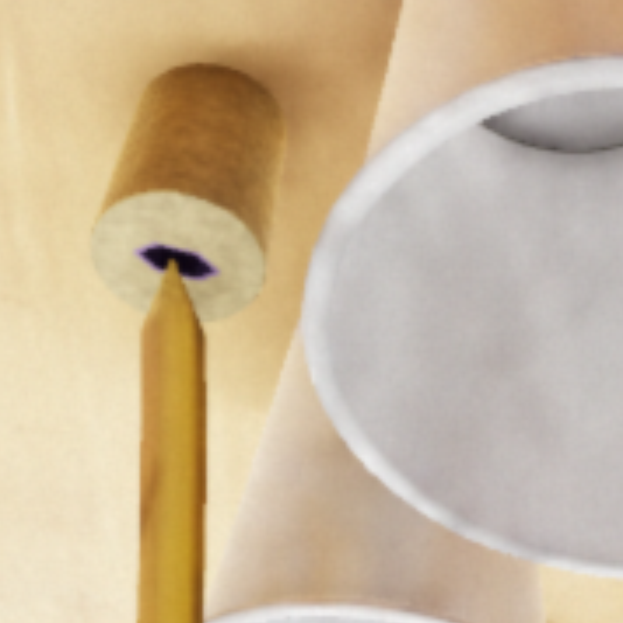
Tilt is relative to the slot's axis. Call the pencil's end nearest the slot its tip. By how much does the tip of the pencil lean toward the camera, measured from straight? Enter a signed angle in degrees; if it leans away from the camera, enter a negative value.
22.3°

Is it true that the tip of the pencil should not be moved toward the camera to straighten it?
Yes

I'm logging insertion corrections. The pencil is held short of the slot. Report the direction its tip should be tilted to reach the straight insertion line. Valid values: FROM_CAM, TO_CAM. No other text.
FROM_CAM

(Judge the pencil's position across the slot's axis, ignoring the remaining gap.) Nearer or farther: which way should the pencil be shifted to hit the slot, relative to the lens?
Farther

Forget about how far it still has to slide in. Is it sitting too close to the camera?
Yes

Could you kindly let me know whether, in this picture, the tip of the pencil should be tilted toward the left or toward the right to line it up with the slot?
The tip should be tilted toward the right.

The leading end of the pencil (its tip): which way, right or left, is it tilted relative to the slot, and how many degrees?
Left, 13.3°

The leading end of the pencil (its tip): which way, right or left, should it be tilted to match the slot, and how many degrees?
Right, 13.3°
